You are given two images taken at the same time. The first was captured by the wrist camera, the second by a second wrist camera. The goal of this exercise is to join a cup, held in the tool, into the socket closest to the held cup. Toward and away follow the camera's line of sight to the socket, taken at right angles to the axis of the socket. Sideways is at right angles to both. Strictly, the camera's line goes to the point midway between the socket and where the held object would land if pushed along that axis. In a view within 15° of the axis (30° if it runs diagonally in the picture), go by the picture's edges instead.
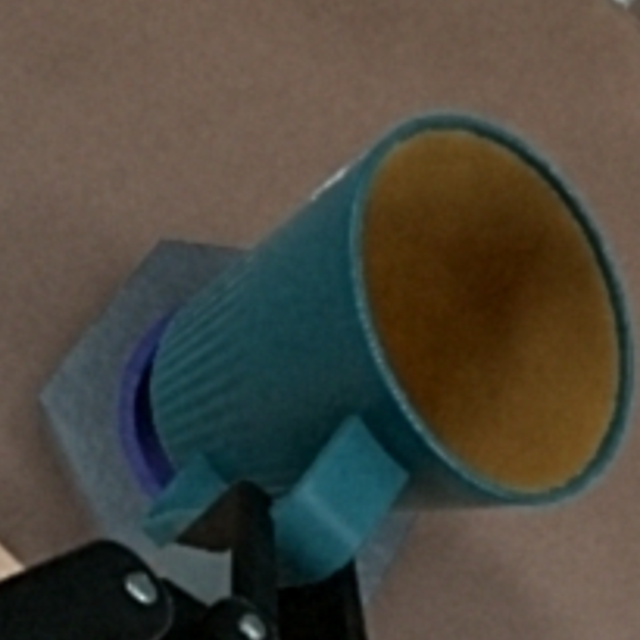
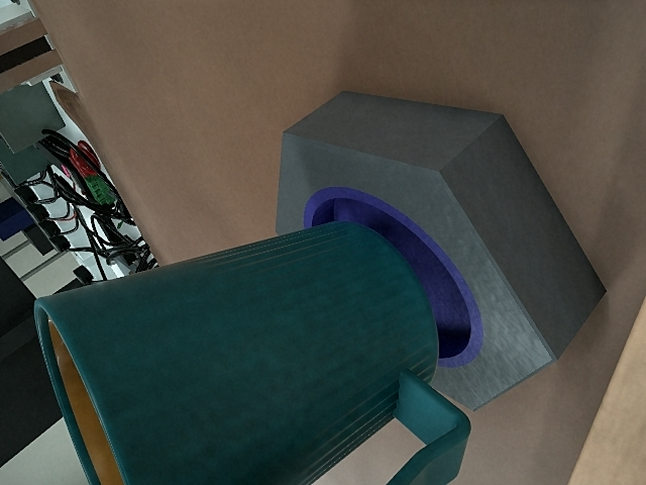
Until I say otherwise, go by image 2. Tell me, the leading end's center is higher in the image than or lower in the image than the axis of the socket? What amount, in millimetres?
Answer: 3 mm lower

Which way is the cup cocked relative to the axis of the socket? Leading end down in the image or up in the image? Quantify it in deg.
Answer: 15° down

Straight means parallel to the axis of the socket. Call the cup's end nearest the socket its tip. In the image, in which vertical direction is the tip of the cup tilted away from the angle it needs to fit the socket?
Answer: Down

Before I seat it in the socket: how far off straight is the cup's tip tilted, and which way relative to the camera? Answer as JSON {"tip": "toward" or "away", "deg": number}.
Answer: {"tip": "away", "deg": 13}
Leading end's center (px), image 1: (259, 402)
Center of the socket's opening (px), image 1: (258, 414)
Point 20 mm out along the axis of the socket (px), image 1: (274, 389)
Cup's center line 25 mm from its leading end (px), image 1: (309, 381)
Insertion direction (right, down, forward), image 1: [-0.24, 0.30, 0.92]
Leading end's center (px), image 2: (366, 311)
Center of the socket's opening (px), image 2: (383, 281)
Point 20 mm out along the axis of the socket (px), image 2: (348, 316)
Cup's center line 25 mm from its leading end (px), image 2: (311, 338)
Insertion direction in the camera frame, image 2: [0.68, -0.58, 0.44]
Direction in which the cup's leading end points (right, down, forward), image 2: [0.77, -0.28, 0.56]
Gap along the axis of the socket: 14 mm
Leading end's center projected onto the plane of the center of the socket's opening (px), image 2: (390, 287)
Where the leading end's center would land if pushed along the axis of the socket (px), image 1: (249, 419)

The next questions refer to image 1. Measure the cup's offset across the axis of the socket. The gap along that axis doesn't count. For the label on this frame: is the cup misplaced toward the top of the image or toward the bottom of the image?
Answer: Bottom

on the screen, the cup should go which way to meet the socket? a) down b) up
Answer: b

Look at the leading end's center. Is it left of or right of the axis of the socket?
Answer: Left

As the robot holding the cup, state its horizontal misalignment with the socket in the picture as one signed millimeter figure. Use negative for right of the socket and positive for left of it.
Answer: +3 mm
